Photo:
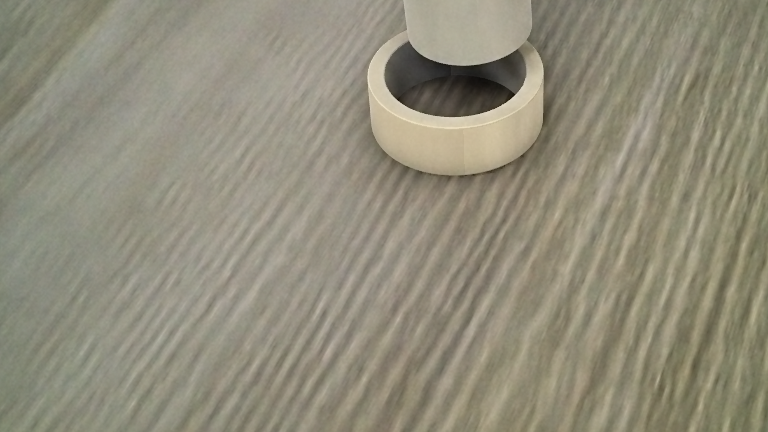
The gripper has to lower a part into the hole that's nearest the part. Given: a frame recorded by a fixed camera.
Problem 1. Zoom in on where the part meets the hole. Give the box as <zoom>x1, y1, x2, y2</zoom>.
<zoom>320, 0, 620, 300</zoom>
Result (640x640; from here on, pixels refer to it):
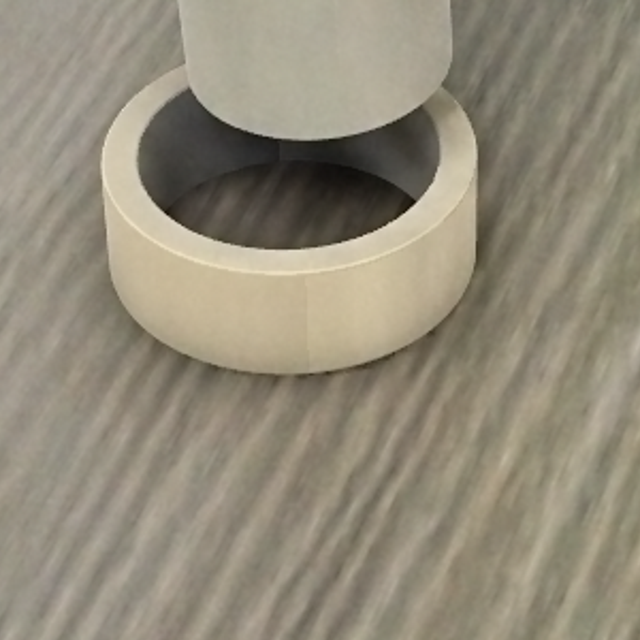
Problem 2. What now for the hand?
Tilt the part's rear end 3 deg right, pivoting on its leading end. Move the part 3.7 mm left and 8.9 mm to the near side. Then push it straight in.
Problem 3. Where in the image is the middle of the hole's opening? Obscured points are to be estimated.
(288, 150)
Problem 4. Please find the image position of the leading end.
(319, 60)
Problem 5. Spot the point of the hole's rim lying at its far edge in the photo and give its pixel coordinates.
(285, 59)
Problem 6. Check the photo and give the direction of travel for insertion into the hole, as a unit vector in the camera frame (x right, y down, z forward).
[0.06, 0.72, 0.69]
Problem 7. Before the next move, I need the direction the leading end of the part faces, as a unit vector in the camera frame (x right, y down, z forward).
[0.11, 0.72, 0.68]
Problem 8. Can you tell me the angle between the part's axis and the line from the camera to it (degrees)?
54 deg
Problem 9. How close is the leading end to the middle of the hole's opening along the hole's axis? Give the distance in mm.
5.4 mm
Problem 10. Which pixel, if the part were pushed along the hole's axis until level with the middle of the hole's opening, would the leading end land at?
(320, 99)
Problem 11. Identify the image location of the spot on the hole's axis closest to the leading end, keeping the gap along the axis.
(286, 111)
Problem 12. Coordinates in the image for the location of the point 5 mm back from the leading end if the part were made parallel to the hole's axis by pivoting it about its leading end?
(318, 22)
